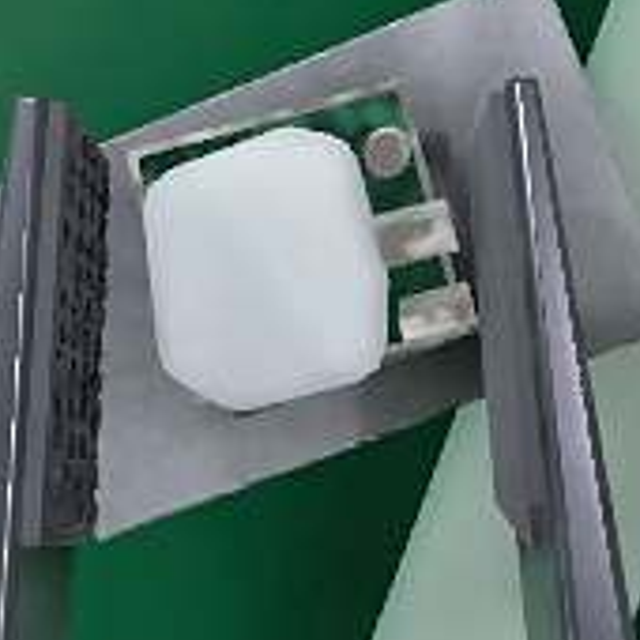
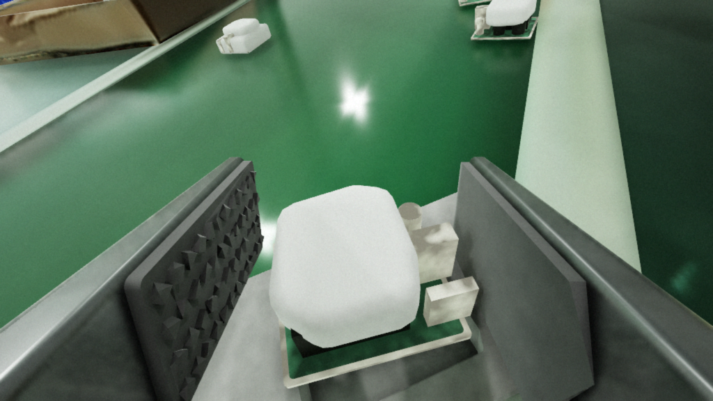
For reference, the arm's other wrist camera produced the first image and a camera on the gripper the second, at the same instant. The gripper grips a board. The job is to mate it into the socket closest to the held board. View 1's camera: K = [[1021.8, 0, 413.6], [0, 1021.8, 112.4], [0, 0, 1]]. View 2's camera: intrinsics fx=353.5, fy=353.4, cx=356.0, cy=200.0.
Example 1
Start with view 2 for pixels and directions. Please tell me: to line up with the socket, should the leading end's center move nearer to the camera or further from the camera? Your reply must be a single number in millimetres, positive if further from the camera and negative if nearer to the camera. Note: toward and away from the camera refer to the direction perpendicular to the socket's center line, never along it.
-3

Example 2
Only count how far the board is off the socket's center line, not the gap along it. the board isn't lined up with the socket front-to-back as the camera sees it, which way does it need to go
forward, toward the camera

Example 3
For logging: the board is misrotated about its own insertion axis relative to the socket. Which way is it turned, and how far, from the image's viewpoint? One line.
clockwise 7 degrees

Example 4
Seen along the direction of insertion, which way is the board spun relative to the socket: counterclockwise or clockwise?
It's spun clockwise.

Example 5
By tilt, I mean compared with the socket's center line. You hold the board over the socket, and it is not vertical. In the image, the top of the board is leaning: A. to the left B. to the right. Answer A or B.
B

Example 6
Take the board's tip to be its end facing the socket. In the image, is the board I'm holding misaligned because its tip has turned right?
No

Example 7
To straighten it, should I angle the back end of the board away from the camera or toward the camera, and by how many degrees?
Away from the camera, 5 degrees

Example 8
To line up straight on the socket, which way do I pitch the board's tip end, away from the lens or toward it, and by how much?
Toward the lens, 5°

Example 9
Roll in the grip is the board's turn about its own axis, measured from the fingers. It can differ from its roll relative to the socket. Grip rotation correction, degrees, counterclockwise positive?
-13°

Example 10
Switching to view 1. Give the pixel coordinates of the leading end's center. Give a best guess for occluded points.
(304, 239)

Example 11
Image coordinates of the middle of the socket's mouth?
(318, 251)

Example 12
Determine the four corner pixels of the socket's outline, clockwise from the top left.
(142, 184), (402, 78), (500, 322), (235, 422)

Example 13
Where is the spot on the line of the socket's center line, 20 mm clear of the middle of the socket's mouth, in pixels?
(287, 272)

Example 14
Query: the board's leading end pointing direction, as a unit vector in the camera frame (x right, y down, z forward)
[0.00, -0.05, 1.00]

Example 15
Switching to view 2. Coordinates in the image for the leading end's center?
(363, 286)

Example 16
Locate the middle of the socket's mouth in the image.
(370, 314)

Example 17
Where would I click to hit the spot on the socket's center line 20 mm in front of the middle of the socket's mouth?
(354, 269)

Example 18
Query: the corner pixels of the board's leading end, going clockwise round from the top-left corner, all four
(274, 246), (418, 212), (478, 337), (285, 390)

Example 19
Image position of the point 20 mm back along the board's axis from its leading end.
(356, 237)

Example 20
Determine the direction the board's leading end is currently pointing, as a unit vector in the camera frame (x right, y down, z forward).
[0.09, 0.68, 0.73]

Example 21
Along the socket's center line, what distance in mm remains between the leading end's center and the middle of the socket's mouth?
9 mm

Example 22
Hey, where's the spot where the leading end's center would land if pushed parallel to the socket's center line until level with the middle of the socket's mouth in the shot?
(369, 303)

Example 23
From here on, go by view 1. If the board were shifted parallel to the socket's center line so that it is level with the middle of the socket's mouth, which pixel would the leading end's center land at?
(316, 232)

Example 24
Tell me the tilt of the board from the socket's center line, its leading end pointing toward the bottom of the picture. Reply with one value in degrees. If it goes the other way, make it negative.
-3

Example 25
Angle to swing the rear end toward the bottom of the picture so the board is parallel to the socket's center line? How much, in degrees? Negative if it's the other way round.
-3

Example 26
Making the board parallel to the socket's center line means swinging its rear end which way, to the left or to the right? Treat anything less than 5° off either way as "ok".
left

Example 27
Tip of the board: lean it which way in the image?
Right
